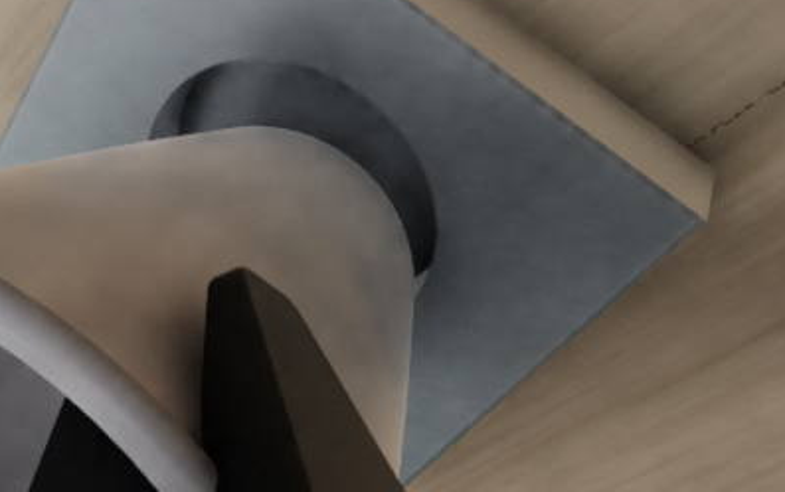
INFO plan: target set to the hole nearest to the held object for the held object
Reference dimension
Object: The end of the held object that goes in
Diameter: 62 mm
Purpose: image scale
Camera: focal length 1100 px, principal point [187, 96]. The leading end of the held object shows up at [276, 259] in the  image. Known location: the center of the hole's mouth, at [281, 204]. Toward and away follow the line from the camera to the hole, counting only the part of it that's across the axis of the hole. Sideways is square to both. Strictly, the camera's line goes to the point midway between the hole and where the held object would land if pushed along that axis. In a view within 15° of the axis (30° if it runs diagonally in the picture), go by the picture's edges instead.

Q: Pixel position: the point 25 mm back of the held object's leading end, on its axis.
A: [226, 312]

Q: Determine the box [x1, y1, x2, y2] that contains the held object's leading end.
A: [150, 125, 415, 389]

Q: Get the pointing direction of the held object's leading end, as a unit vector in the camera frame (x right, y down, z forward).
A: [0.42, -0.25, 0.87]

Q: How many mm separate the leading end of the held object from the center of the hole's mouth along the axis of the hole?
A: 6.8 mm

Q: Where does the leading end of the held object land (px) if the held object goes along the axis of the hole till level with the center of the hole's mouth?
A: [289, 243]

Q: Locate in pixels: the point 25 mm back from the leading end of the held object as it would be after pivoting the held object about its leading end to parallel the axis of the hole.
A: [221, 329]

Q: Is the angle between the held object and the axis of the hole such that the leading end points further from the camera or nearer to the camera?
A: further

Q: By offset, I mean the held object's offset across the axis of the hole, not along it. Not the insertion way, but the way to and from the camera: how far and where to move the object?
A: 6.5 mm closer to the camera
